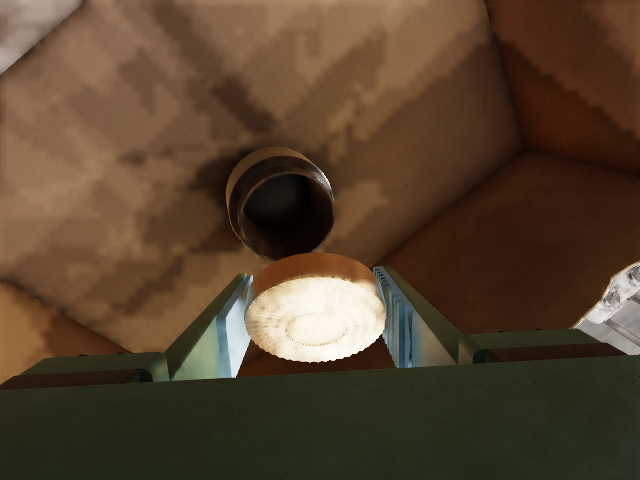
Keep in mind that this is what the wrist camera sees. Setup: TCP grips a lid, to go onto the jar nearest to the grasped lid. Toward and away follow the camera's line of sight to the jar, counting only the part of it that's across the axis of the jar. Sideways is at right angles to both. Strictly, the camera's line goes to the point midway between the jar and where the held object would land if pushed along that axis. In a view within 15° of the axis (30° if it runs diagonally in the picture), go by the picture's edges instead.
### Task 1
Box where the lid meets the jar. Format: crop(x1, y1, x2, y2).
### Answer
crop(120, 80, 470, 430)
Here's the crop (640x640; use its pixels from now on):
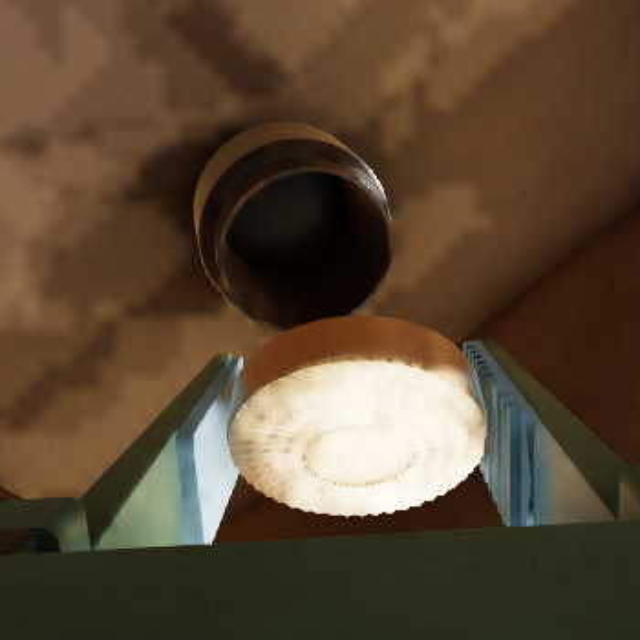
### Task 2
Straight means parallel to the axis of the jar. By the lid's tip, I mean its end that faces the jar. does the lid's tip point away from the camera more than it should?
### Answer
no
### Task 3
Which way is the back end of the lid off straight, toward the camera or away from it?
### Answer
Away from the camera, by 8°.
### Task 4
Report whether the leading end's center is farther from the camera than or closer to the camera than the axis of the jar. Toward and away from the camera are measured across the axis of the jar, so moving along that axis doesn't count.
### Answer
farther
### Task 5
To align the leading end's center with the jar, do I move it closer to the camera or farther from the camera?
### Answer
closer
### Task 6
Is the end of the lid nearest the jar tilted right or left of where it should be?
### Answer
right
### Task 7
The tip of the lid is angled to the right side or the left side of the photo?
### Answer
It is angled to the right side.
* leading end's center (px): [357, 404]
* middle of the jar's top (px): [309, 254]
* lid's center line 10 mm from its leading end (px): [358, 441]
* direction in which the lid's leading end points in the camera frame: [-0.04, -0.65, 0.76]
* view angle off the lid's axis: 51°
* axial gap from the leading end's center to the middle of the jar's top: 37.7 mm
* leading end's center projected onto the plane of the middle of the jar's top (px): [318, 323]
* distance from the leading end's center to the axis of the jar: 21.0 mm
